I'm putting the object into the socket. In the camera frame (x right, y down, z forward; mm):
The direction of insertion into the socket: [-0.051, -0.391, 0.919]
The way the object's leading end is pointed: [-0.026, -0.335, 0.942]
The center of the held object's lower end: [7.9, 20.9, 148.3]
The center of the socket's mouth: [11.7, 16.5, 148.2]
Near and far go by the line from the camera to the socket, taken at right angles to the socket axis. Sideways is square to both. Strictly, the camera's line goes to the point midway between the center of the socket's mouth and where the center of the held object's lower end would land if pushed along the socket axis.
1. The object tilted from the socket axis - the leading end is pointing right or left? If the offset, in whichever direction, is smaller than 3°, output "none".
none
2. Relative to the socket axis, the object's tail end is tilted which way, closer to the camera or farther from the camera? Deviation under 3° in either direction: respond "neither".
closer
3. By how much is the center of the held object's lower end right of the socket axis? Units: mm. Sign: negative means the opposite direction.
-5
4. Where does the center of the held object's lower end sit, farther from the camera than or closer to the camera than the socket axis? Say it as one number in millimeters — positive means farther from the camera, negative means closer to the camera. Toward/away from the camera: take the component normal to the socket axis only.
3
